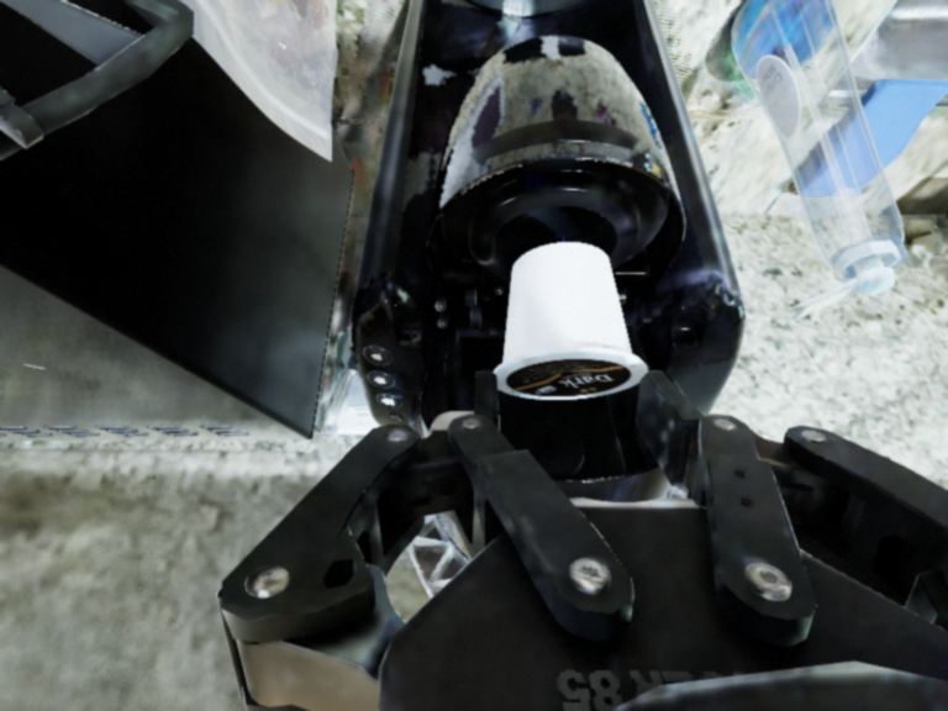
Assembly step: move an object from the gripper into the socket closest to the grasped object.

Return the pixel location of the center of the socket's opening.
(552, 248)

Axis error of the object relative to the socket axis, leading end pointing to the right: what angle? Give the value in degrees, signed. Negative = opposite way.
0

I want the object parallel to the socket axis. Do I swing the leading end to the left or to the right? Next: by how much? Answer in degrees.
0 degrees

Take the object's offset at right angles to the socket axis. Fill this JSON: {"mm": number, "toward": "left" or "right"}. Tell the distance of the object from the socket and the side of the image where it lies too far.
{"mm": 2.2, "toward": "right"}

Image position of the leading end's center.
(560, 269)

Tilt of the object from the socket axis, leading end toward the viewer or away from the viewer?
toward

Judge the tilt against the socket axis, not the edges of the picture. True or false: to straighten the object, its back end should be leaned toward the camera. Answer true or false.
true

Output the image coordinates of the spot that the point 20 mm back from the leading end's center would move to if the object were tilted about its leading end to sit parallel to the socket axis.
(563, 317)

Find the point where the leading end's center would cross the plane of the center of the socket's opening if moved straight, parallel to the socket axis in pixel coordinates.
(558, 247)

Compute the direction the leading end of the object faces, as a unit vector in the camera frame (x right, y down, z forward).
[0.00, -0.94, 0.35]
